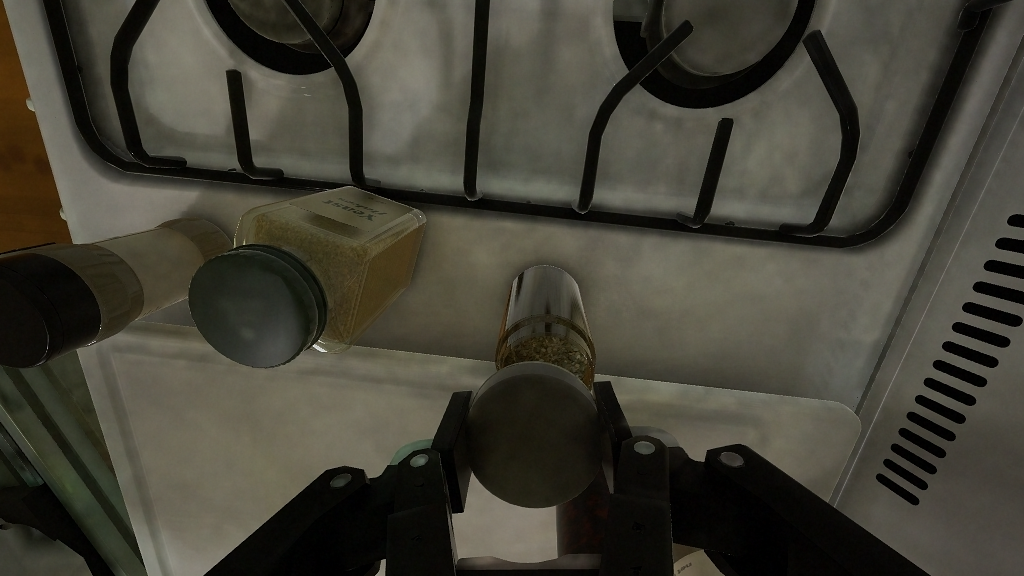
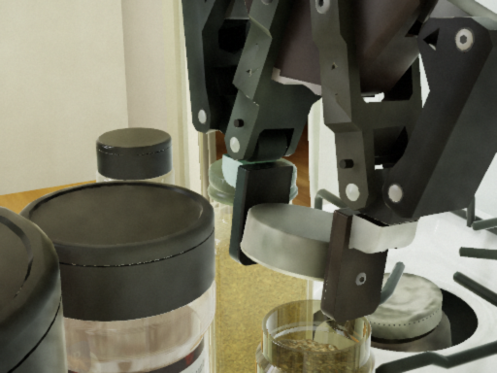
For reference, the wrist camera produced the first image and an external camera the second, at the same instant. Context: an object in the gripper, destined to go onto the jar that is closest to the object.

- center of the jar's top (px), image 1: (545, 376)
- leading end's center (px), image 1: (533, 424)
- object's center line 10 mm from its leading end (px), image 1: (533, 438)
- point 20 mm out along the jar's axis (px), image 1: (545, 407)
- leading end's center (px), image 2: (303, 258)
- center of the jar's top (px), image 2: (316, 324)
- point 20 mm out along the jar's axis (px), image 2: (317, 274)
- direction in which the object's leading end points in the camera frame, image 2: [-0.19, 0.96, 0.22]
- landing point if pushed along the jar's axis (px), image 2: (301, 322)
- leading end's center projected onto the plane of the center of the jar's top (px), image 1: (535, 383)
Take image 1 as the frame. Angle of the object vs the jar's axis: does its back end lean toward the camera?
yes
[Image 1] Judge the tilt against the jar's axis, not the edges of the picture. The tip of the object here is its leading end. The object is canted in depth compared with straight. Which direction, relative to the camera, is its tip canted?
Away from the camera
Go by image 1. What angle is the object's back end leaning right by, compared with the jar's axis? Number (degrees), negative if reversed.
0
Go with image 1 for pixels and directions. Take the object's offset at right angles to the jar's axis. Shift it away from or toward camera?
Toward
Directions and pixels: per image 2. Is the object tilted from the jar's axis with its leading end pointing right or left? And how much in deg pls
left, 10°
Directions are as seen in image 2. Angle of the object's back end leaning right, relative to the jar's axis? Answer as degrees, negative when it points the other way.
10
